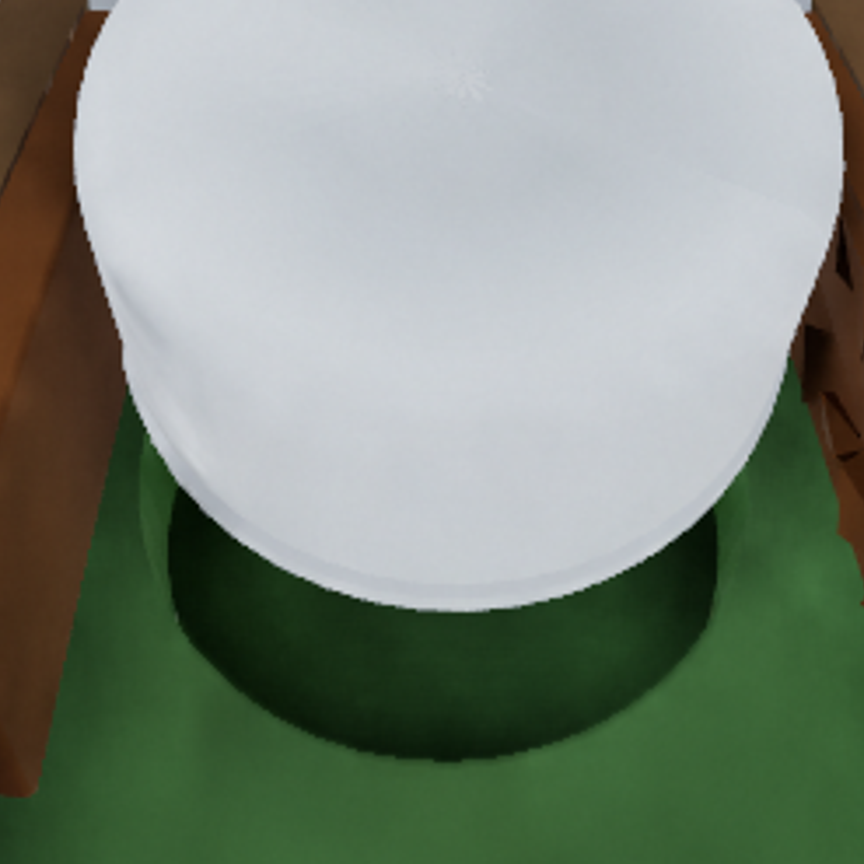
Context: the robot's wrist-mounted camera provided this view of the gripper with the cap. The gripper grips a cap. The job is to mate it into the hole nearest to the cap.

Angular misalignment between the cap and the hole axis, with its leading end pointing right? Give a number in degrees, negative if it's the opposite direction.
0
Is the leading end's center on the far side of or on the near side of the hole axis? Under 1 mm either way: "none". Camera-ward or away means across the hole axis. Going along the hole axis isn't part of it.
none
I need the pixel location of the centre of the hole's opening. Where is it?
(443, 467)
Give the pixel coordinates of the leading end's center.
(454, 300)
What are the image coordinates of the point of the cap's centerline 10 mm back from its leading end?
(458, 173)
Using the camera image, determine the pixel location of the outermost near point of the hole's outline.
(439, 761)
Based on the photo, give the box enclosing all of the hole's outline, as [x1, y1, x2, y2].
[138, 226, 748, 760]
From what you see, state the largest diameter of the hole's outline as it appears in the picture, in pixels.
610
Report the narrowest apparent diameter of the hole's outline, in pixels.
533
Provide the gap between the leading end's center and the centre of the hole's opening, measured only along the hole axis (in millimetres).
16.3
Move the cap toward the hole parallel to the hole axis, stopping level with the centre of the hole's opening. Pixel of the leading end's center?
(451, 458)
